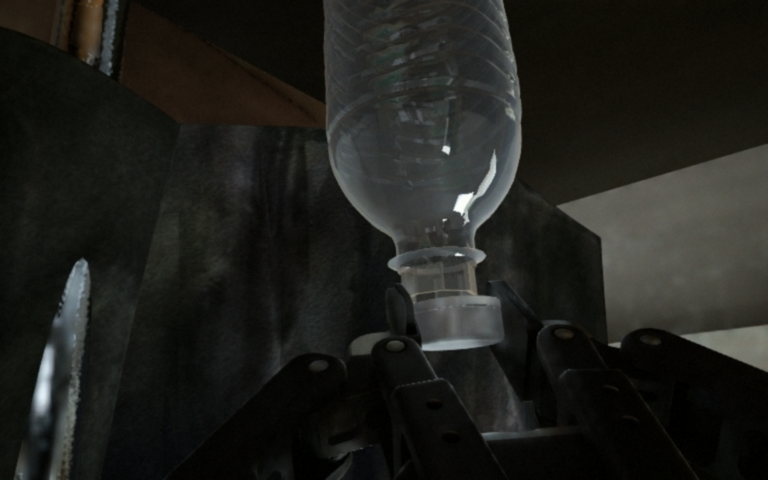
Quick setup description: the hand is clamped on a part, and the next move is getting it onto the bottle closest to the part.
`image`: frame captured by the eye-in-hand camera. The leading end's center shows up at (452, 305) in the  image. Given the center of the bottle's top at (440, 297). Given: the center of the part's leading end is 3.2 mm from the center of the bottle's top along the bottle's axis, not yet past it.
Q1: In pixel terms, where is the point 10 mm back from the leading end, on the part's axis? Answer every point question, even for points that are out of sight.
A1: (456, 338)
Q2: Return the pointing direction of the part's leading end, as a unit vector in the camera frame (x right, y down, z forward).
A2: [-0.07, -0.95, 0.31]
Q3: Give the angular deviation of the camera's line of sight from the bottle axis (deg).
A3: 79 degrees
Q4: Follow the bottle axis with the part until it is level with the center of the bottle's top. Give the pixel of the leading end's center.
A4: (451, 294)
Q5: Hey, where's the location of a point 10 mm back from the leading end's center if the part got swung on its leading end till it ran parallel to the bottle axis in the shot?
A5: (455, 338)
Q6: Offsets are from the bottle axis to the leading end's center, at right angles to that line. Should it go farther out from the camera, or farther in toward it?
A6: Farther out from the camera, 3 mm.
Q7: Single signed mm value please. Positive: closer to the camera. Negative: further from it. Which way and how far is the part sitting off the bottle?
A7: 3
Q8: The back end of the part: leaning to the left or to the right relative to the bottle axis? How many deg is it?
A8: 0 degrees
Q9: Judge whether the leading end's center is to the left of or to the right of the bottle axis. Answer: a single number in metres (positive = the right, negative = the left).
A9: 0.003
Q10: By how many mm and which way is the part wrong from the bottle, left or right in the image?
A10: 3 mm right
